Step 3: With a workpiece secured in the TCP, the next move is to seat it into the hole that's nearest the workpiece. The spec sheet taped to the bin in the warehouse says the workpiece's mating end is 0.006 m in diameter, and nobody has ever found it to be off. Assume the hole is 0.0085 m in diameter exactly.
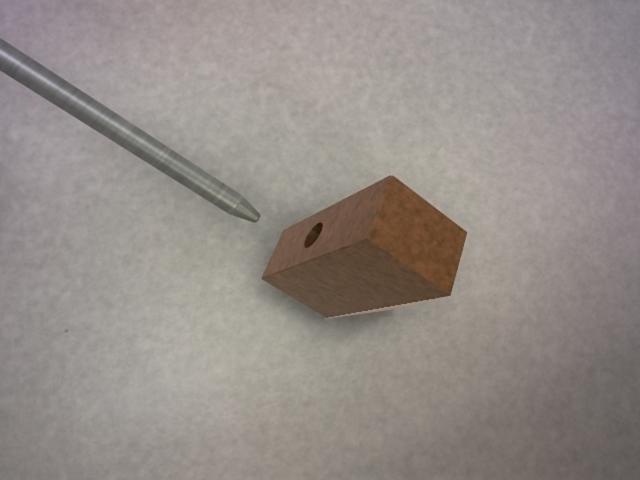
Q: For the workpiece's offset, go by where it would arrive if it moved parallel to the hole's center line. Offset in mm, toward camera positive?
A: 4.4 mm
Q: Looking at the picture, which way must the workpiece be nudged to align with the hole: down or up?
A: Up
